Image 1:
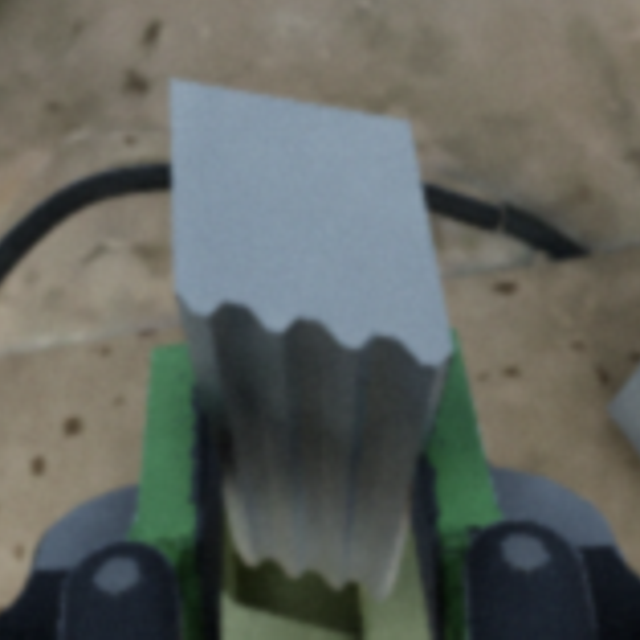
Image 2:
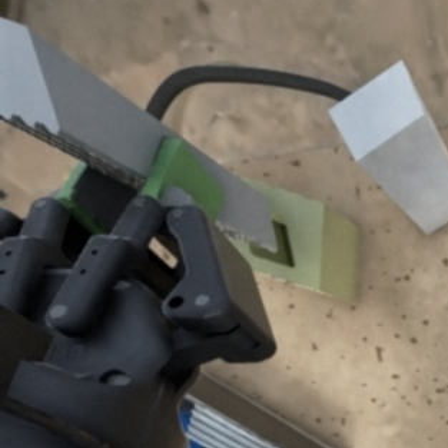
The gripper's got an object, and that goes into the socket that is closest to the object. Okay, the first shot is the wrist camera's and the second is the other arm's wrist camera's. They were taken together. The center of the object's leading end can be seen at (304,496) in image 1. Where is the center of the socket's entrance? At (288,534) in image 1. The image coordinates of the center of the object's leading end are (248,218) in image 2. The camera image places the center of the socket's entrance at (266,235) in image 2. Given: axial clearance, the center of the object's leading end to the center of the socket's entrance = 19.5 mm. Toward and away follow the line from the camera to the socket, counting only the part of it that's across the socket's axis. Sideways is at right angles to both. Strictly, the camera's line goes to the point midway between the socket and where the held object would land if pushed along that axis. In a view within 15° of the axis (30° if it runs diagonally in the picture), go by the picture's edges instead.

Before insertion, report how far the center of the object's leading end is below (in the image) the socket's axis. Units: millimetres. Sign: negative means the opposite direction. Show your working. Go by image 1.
Leading end at (304,496), socket at (288,534)
Gap along the axis ≈ 19.5 mm
Pushed straight in, it lands at (306,516)
Its miss has a component of 18.1 px up in the image
Scale that way ≈ 5.53 px/mm
Offset = 18.1 / 5.53 = 3.3 mm
Final answer: -3.3
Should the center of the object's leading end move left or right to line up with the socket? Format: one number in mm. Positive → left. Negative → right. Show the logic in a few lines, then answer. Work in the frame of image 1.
Leading end at (304,496), socket at (288,534)
Gap along the axis ≈ 19.5 mm
Pushed straight in, it lands at (306,516)
Its miss has a component of 18.1 px right
Scale that way ≈ 4.95 px/mm
Offset = 18.1 / 4.95 = 3.7 mm
Final answer: 3.7
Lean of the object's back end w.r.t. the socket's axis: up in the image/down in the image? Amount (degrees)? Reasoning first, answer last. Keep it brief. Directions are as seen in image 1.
Leading end at (304,496)
50 mm back along its center line: (301,403)
If it were straight, that would be at (298,428)
The difference has a component of 25.4 px up in the image
At about 7.01 px/mm, that's 25.4 / 7.01 = 3.6 mm
Its back end leans asin(3.6 / 50) = 4° that way, so its leading end points down in the image
Final answer: Up, 4 degrees
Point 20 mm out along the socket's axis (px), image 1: (285,515)
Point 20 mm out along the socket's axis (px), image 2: (243,224)
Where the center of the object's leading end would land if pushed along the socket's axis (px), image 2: (271,229)
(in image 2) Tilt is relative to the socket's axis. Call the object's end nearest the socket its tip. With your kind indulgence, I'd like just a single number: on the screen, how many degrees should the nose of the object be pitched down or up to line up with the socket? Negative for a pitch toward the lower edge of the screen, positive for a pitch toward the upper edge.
+4°
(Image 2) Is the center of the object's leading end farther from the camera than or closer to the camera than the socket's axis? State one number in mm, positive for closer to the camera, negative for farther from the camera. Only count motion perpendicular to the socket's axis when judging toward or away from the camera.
2.2
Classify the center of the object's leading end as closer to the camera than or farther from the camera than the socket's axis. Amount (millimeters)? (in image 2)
Closer, 2.2 mm
